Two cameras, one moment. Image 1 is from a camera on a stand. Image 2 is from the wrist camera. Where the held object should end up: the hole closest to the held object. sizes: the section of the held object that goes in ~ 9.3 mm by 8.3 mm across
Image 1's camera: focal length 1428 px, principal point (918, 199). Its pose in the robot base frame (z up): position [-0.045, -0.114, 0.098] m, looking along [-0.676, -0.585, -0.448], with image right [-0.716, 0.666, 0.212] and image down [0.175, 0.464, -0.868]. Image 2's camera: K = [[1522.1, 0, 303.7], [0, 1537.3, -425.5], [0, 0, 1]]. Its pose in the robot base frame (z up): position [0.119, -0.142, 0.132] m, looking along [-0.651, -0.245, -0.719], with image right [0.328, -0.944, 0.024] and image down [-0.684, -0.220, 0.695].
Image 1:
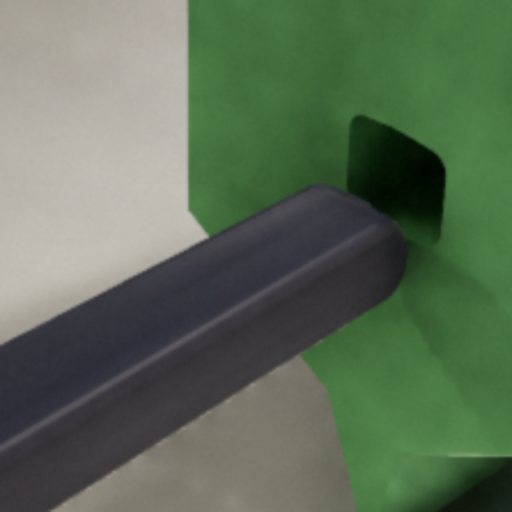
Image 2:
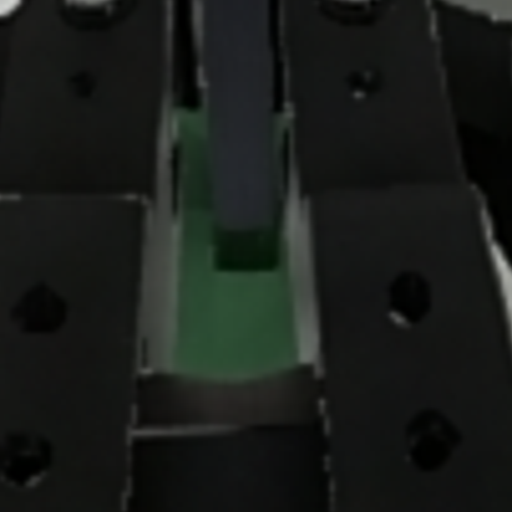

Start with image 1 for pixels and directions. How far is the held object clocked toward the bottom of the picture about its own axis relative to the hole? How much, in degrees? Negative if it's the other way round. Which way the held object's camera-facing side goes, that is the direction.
-1

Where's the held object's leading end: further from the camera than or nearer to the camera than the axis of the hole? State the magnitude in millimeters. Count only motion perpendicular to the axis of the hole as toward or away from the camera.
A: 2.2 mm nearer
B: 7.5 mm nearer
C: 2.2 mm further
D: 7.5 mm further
C

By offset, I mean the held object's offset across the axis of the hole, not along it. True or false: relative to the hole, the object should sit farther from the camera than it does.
False

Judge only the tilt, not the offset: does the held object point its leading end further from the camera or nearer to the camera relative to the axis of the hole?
nearer

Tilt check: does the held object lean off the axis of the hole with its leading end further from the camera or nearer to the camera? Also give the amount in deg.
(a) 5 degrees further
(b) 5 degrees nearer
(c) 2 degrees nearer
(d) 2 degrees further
b
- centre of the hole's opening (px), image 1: (395, 182)
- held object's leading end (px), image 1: (374, 227)
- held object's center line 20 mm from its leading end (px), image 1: (147, 358)
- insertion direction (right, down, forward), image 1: [0.46, -0.32, 0.83]
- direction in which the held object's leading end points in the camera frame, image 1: [0.49, -0.43, 0.76]
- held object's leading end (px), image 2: (246, 210)
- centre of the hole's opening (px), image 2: (246, 239)
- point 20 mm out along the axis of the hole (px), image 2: (243, 177)
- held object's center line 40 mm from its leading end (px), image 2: (239, 33)
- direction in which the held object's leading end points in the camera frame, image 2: [0.00, 0.81, 0.59]
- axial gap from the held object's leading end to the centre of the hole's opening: 1.9 mm
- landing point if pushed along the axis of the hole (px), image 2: (246, 215)
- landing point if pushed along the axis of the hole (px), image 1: (392, 219)
